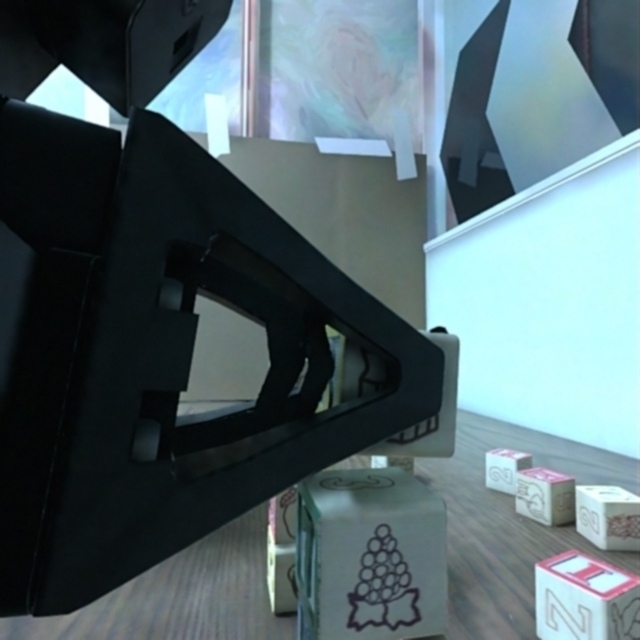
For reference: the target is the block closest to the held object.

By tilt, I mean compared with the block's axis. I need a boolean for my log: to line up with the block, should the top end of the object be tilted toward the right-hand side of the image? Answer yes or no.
no

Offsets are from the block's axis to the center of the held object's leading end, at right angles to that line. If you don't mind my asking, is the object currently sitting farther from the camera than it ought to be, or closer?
farther

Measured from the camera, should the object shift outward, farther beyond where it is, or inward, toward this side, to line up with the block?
Inward

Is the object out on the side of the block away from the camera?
Yes

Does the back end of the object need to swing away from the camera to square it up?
No

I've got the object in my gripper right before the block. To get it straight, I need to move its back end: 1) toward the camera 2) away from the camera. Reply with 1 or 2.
1

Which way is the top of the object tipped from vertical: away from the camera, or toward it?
away

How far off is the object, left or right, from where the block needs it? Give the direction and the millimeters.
2.0 mm right

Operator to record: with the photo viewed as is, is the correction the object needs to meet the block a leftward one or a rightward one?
Leftward

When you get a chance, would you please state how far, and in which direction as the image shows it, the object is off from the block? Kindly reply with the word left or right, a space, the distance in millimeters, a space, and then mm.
right 2.0 mm
